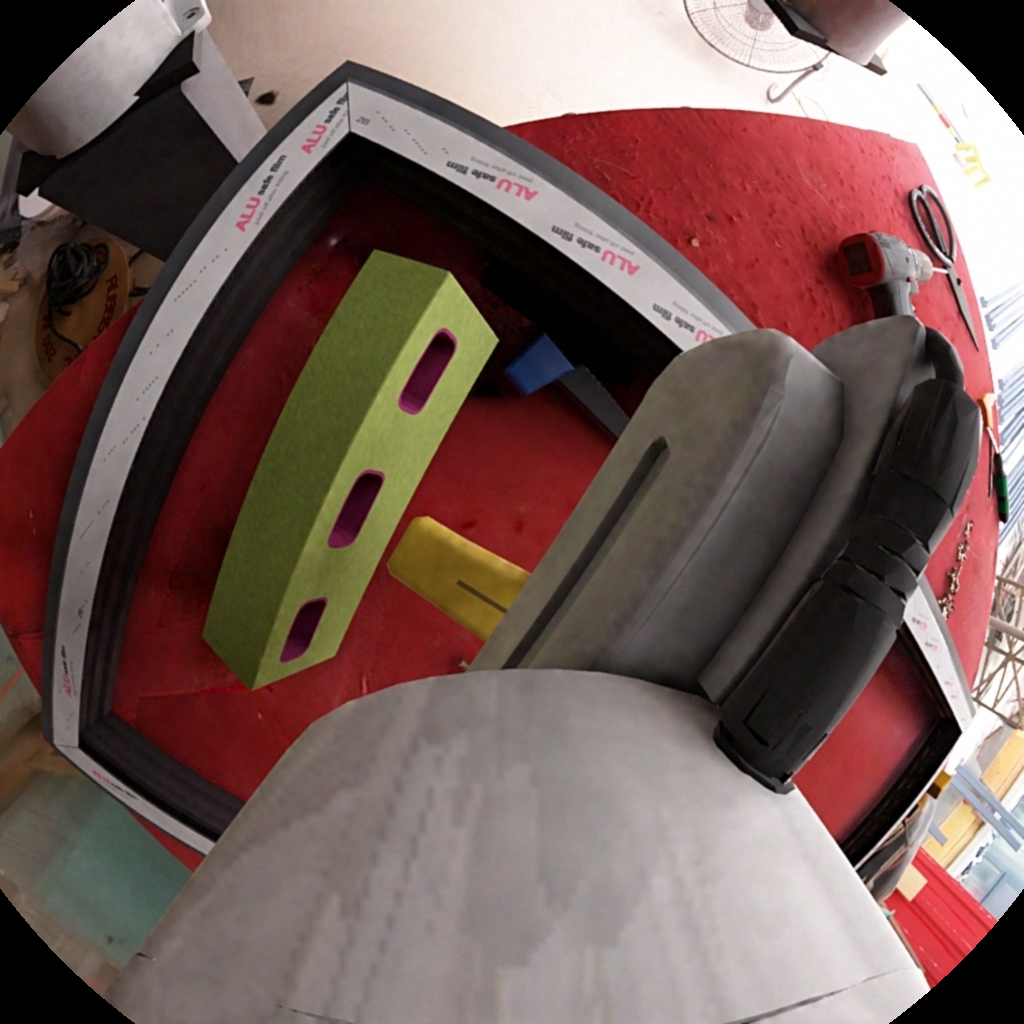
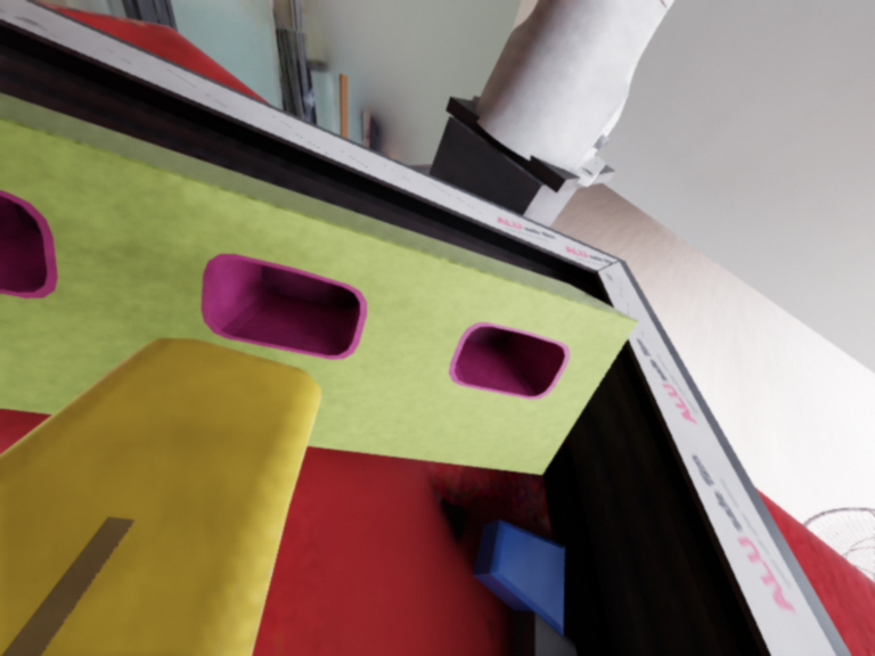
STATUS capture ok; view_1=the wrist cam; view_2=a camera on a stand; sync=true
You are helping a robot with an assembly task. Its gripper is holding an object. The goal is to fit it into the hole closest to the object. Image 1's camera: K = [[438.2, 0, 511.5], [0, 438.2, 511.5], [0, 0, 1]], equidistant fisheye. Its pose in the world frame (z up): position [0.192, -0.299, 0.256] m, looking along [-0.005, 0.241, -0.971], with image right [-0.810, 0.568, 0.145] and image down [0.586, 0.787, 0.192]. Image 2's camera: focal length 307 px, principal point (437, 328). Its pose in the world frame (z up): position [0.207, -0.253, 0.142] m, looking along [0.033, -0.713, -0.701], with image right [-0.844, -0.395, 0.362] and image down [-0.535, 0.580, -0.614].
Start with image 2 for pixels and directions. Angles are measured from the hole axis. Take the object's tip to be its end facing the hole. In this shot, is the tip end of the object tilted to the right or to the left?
It's tilted to the right.
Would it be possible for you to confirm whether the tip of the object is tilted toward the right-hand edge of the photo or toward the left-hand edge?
It is tilted toward the right-hand edge.
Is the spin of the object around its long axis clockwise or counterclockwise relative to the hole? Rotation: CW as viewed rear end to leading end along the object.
Clockwise
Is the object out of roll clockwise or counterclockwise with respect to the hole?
Clockwise
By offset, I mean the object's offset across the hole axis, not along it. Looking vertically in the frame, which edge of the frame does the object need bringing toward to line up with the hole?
The top edge
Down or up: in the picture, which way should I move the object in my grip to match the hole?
up
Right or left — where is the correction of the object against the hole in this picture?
Right
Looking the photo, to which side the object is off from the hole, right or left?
Left
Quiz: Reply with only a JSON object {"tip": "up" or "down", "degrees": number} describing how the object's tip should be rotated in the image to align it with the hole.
{"tip": "down", "degrees": 10}
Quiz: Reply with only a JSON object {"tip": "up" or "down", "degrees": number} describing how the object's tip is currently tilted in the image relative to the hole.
{"tip": "up", "degrees": 10}
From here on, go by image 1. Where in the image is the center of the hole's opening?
(356, 509)
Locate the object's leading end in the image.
(402, 540)
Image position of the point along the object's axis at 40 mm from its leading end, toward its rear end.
(487, 595)
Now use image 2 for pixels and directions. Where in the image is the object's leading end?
(246, 373)
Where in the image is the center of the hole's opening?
(288, 311)
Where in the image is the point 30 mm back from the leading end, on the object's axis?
(107, 583)
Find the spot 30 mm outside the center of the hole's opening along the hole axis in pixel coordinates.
(236, 380)
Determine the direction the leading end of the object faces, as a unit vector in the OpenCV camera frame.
[-0.05, -0.57, 0.82]
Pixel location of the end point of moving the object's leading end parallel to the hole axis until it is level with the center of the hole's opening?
(285, 320)
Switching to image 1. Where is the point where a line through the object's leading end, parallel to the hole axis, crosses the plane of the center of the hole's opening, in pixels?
(359, 510)
